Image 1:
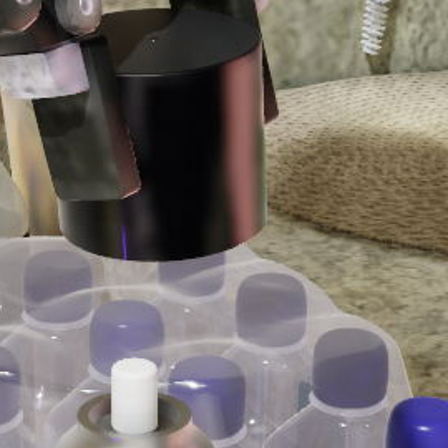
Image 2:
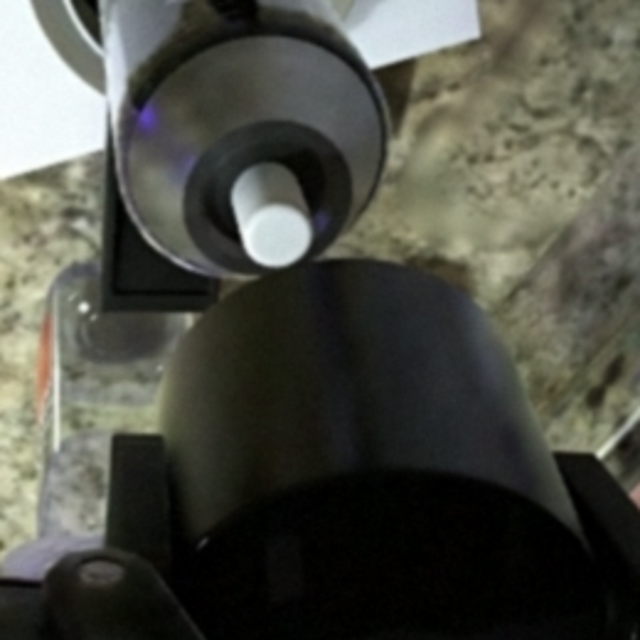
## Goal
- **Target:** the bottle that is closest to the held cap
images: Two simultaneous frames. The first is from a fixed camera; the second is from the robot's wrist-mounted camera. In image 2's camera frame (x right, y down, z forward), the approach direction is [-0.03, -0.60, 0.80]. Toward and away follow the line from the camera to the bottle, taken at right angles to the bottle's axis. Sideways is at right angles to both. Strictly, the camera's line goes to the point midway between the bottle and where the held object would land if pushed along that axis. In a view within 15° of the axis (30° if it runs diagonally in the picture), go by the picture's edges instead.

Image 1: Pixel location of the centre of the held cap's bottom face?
(163,219)
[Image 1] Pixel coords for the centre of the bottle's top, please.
(134,365)
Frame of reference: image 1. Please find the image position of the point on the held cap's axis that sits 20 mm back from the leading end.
(159,143)
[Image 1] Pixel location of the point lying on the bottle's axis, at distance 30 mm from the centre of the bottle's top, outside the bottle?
(133,256)
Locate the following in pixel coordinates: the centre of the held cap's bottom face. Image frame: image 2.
(333,417)
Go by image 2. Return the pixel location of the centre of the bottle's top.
(279,238)
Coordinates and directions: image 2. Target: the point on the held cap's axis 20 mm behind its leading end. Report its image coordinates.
(348,504)
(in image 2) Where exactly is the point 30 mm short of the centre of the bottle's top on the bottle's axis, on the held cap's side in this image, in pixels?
(309,332)
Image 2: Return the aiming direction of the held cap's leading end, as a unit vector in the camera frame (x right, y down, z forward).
[0.06, -0.59, 0.80]
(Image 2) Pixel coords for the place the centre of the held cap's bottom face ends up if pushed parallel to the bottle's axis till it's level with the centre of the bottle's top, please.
(289,277)
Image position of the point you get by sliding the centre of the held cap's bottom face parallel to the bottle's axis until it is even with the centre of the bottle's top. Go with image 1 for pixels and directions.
(163,369)
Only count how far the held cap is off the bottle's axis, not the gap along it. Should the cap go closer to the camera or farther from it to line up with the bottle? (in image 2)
Closer
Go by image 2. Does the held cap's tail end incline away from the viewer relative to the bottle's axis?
no
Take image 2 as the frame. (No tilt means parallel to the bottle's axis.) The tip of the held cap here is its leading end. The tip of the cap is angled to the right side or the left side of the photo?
It is angled to the right side.
